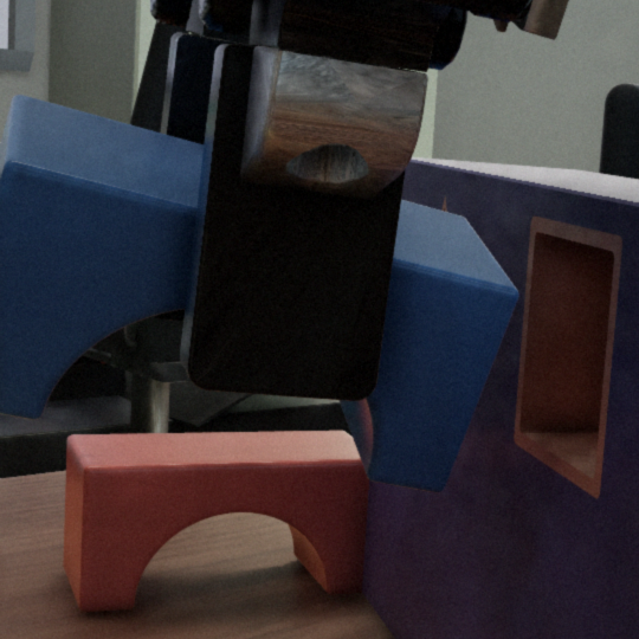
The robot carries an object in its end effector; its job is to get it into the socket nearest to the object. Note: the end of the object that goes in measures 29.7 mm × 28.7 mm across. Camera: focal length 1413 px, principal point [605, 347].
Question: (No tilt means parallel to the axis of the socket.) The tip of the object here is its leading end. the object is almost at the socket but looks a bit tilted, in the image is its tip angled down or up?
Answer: its tip is angled down.

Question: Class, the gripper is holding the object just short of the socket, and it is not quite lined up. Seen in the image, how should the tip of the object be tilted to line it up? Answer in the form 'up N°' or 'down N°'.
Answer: up 11°

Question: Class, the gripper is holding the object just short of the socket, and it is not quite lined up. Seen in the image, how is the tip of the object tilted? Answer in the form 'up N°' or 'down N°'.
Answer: down 11°

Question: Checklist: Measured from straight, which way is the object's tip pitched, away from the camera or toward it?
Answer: The tip is pitched 3° away from the camera.

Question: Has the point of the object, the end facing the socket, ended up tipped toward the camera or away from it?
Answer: Away from it

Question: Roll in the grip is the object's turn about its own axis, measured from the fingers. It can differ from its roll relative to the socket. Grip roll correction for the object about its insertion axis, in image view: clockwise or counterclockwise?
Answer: counterclockwise

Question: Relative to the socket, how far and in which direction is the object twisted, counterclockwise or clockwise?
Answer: It's twisted 15° clockwise.

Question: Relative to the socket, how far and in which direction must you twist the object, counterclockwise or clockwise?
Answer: Twist it 15° counterclockwise.
